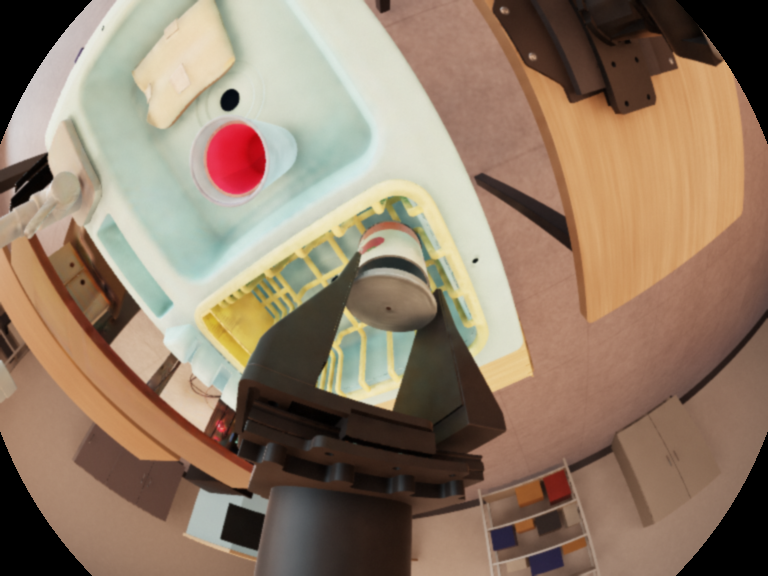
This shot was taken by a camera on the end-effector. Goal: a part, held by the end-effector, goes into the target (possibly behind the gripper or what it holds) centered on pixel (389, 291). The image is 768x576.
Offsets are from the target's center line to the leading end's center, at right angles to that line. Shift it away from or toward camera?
Away
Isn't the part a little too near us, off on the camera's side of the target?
Yes
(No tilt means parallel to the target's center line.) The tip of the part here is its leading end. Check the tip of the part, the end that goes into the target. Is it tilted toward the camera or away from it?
Toward the camera
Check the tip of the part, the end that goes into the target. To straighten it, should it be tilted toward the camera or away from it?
Away from it
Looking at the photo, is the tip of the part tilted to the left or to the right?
To the right.
